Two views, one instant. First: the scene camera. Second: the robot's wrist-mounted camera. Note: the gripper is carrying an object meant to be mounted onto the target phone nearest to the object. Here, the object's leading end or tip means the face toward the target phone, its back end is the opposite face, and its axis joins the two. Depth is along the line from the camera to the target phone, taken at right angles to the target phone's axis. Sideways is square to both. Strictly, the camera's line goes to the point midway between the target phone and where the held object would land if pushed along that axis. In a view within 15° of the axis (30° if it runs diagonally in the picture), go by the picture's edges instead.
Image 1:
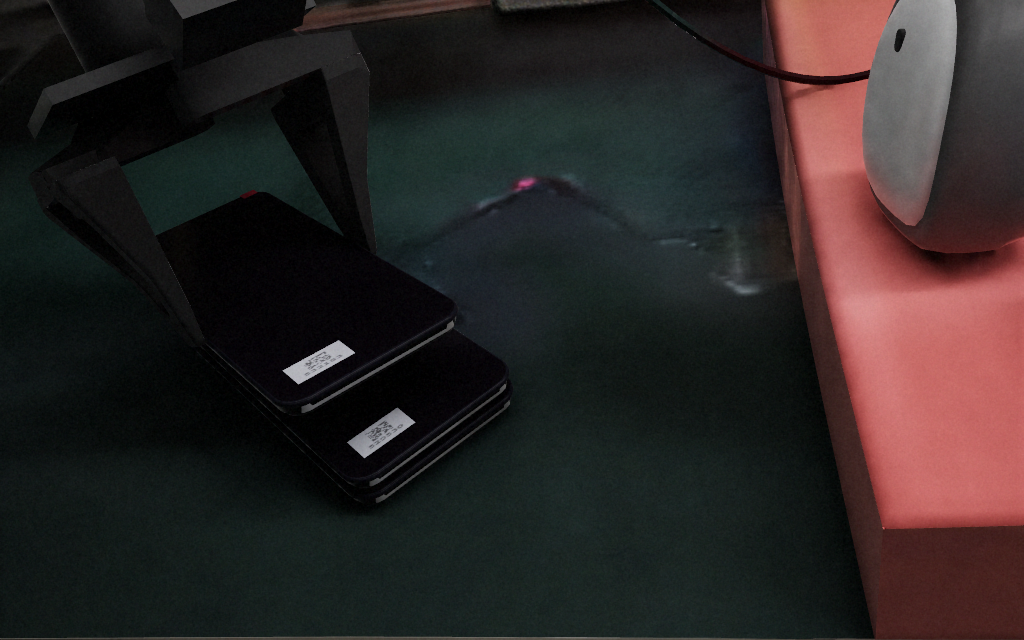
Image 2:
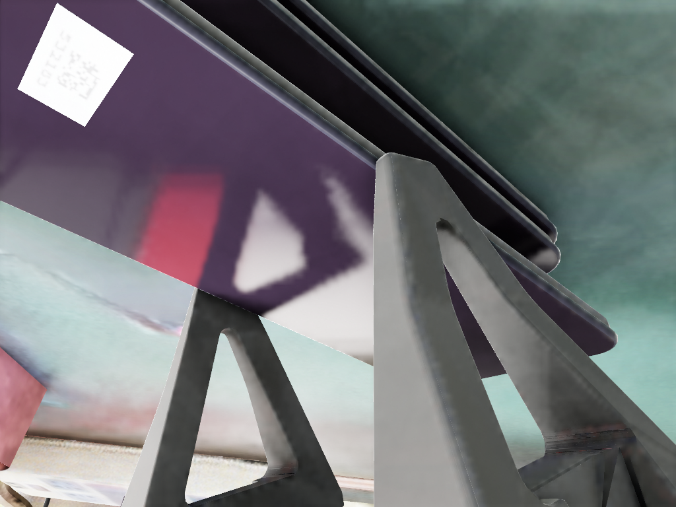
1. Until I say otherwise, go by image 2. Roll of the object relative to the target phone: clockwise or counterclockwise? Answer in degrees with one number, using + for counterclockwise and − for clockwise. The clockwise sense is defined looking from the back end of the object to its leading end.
-0.7
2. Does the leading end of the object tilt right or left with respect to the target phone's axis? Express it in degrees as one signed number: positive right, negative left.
-0.6
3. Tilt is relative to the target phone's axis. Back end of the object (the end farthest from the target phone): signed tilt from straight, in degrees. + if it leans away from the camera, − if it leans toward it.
5.7°
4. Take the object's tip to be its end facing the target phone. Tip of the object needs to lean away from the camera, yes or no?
Yes
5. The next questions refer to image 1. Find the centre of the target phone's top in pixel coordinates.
(321, 333)
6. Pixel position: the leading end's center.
(276, 295)
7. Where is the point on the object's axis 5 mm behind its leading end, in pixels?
(273, 285)
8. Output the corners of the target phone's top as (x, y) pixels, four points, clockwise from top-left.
(156, 304), (296, 222), (520, 369), (355, 489)
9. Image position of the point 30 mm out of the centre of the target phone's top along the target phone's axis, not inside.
(298, 277)
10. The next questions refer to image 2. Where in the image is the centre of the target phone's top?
(291, 182)
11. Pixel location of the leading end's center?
(327, 243)
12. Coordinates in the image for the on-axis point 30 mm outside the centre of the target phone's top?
(272, 265)
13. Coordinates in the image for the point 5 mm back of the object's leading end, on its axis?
(325, 259)
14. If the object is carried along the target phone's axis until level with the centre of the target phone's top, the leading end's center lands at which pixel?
(336, 188)
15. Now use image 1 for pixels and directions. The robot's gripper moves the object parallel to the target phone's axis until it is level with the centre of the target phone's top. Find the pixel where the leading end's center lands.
(292, 333)
